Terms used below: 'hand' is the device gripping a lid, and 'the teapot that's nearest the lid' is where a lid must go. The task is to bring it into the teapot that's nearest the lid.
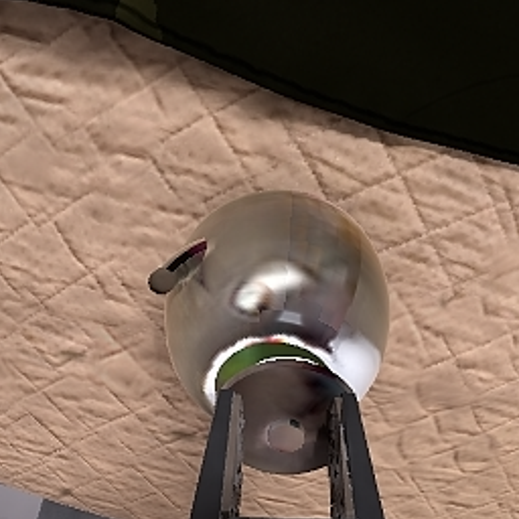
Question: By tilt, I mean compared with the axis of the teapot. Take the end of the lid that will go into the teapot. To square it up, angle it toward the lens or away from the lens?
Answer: Toward the lens

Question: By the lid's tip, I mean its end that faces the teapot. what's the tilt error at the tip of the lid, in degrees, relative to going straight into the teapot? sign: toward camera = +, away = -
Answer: -3.9°

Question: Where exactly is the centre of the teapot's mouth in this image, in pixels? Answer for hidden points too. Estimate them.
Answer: (274, 389)

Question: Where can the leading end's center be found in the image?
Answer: (286, 401)

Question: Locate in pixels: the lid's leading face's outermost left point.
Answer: (231, 400)

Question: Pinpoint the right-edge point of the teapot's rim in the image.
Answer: (335, 391)

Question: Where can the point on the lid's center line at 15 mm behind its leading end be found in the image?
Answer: (286, 433)

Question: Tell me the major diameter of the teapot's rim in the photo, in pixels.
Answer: 121 px

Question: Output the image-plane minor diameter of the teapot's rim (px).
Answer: 90 px

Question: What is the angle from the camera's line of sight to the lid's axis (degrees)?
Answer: 39.5°

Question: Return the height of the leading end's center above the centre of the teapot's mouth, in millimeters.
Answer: 5.7 mm

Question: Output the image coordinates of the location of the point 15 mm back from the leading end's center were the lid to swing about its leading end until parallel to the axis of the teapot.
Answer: (286, 435)

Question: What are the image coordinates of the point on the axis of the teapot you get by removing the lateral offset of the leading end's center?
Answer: (274, 401)

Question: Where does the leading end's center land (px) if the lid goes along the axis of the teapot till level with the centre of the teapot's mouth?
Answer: (286, 389)

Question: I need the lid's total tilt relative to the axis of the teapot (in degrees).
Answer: 3.9°
